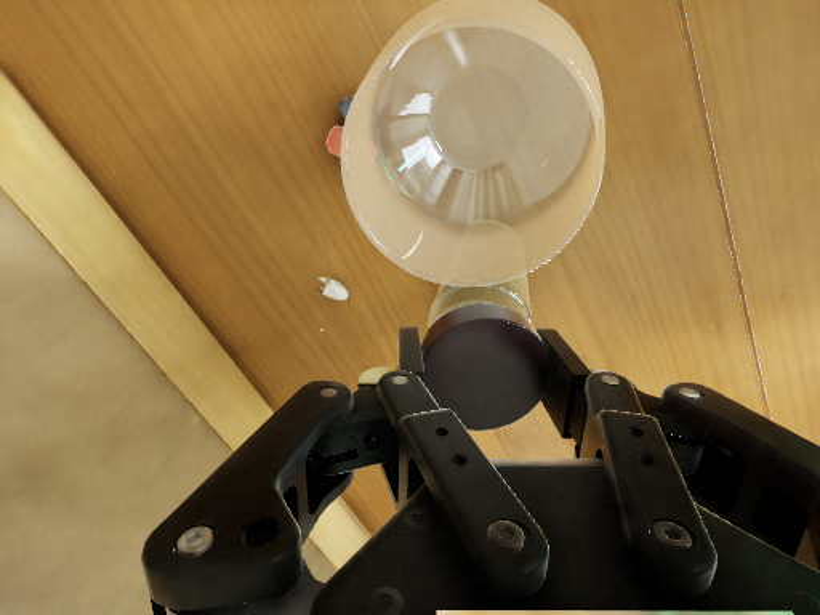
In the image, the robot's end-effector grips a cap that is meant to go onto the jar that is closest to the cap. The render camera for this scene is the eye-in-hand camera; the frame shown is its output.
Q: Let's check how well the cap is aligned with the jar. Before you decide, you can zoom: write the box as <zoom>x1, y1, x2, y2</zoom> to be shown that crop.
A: <zoom>390, 290, 580, 480</zoom>
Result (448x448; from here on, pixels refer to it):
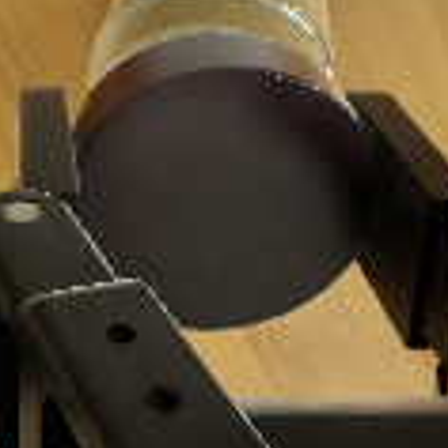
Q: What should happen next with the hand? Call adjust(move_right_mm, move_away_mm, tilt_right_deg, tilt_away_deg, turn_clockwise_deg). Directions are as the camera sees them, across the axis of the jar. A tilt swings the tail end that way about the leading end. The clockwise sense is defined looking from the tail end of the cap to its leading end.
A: adjust(-0.6, 2.7, -11, 5, 0)
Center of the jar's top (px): (207, 126)
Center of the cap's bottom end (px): (208, 164)
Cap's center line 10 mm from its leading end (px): (219, 201)
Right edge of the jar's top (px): (330, 137)
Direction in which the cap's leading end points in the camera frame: [-0.03, -0.42, 0.91]
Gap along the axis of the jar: 1.4 cm
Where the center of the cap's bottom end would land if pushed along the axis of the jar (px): (211, 113)
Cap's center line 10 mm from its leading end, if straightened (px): (205, 205)
